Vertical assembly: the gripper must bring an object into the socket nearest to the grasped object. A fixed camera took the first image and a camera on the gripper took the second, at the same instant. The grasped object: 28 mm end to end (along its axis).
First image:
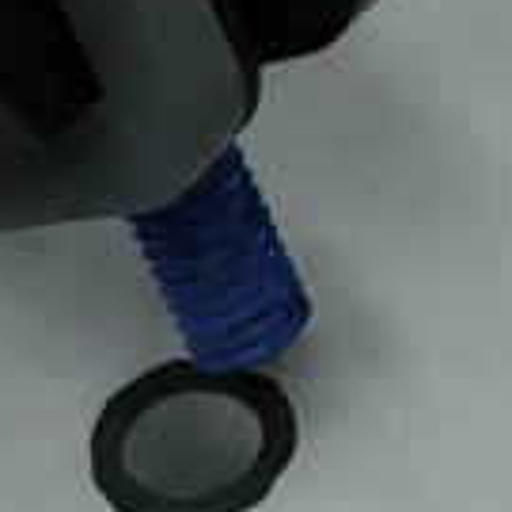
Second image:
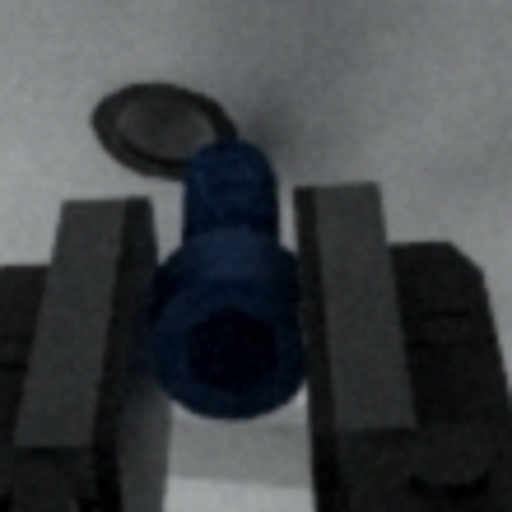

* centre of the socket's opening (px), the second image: (165, 133)
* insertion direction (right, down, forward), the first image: [0.28, 0.78, 0.55]
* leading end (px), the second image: (230, 181)
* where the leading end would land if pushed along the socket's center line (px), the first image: (261, 374)
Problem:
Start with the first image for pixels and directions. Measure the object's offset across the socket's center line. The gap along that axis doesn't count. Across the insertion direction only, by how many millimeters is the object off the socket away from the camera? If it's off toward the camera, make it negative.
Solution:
+4 mm
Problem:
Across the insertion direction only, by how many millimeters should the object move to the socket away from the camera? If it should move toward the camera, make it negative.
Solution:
-4 mm
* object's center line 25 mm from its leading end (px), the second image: (228, 327)
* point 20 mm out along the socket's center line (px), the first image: (121, 195)
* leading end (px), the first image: (252, 336)
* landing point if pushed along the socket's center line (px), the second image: (236, 151)
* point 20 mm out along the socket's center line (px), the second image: (123, 311)
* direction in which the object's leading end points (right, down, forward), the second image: [0.03, -0.43, 0.90]
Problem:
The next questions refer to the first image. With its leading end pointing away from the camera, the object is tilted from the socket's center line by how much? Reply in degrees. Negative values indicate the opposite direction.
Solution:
-21.0
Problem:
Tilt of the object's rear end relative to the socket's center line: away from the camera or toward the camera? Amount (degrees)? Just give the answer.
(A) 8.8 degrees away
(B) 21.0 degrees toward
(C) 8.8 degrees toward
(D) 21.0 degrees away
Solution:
D
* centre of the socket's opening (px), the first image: (189, 437)
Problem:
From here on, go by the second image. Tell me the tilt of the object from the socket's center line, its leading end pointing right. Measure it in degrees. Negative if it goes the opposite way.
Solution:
-4.2
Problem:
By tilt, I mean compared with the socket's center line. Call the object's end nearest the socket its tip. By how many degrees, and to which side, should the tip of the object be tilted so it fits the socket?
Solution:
4.2° to the right
